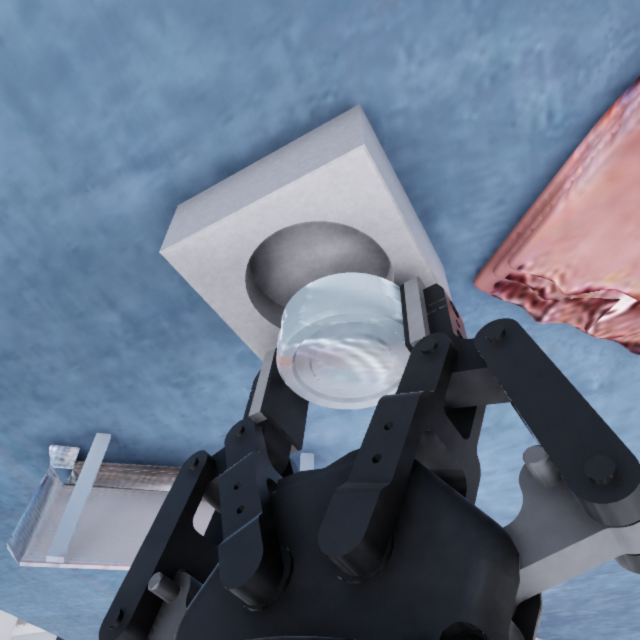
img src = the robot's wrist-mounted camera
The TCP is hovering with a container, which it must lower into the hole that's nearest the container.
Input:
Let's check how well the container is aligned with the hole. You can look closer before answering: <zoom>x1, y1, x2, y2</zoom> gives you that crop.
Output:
<zoom>130, 140, 470, 480</zoom>
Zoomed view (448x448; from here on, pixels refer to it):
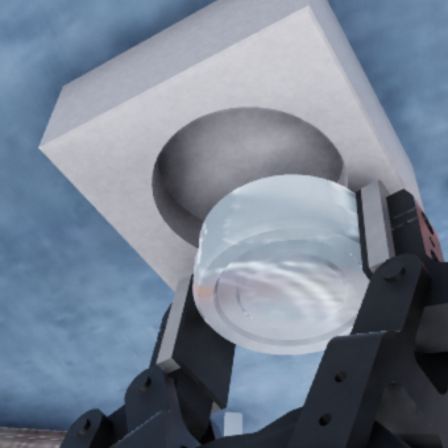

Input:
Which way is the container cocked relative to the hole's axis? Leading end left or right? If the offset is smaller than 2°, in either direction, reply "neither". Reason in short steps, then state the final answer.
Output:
Leading end at (288, 240)
20 mm back along its center line: (292, 291)
If it were straight, that would be at (290, 291)
The difference has a component of 2.0 px right
At about 3.74 px/mm, that's 2.0 / 3.74 = 0.5 mm
Its rear end leans asin(0.5 / 20) = 1° that way, so its leading end points left
Answer: neither

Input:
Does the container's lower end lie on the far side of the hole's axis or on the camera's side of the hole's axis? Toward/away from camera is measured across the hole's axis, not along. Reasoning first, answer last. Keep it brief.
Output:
Leading end at (288, 240), hole at (249, 190)
Gap along the axis ≈ 2.2 mm
Pushed straight in, it lands at (287, 235)
Its miss has a component of 44.7 px away from the camera
Scale that way ≈ 2.68 px/mm
Offset = 44.7 / 2.68 = 16.7 mm
Answer: far side
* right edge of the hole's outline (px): (347, 189)
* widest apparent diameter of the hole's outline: 196 px
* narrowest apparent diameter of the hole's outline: 153 px
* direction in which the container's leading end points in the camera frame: [-0.02, -0.69, 0.73]
